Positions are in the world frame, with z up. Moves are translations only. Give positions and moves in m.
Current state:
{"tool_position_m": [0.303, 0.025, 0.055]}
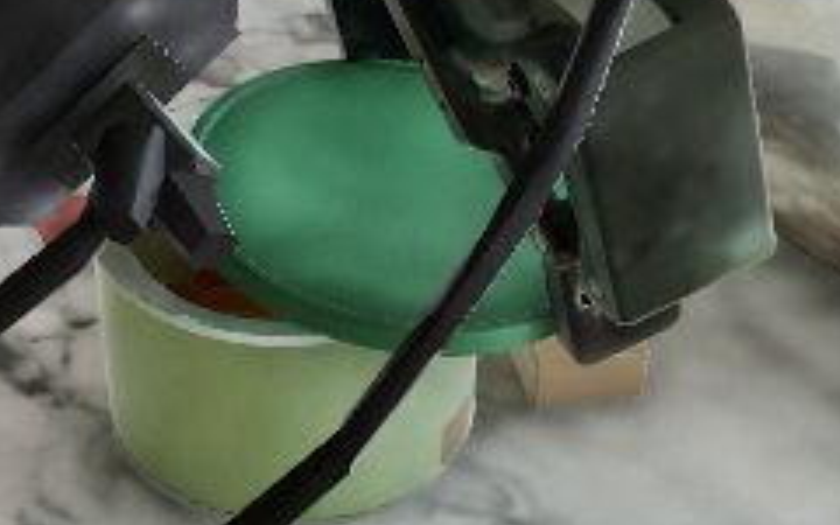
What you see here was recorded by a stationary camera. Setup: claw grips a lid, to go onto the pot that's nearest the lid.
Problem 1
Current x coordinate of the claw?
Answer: 0.303 m

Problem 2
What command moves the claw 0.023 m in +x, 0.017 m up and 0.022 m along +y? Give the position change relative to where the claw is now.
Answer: [0.023, 0.022, 0.017]
